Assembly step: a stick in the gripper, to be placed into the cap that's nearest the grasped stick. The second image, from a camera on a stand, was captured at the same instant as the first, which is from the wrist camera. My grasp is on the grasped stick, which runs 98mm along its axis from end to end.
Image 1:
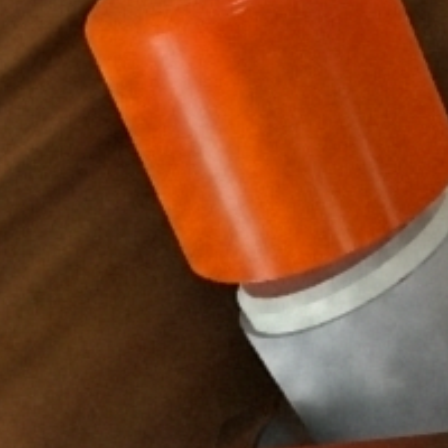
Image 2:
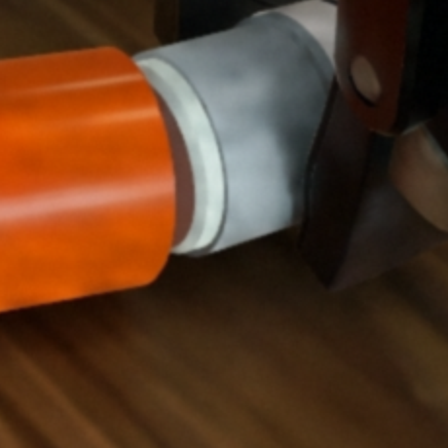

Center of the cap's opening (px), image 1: (325, 204)
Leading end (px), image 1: (335, 229)
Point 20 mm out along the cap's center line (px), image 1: (402, 383)
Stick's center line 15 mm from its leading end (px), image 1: (412, 355)
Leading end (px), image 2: (144, 162)
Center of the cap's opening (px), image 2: (123, 165)
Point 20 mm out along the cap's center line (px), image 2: (277, 141)
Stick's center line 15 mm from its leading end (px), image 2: (252, 129)
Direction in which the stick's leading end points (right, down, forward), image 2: [-0.86, 0.25, -0.44]
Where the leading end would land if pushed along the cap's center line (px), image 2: (124, 165)
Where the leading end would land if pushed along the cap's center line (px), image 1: (324, 205)

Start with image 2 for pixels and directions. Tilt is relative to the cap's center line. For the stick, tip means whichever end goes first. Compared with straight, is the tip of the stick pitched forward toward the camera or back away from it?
The tip is pitched forward toward the camera.

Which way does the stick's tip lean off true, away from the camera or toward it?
Toward

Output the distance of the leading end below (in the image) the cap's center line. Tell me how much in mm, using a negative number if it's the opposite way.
0.0
